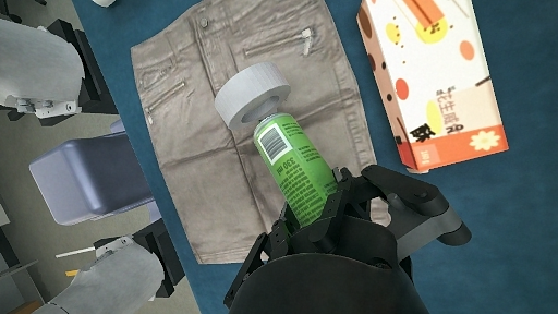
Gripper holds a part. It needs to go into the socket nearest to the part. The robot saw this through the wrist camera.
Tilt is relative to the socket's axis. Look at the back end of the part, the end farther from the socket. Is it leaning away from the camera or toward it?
Toward it

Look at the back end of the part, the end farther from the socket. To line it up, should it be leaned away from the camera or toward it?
Away

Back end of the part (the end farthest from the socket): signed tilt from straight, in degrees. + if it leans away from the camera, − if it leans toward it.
-23°
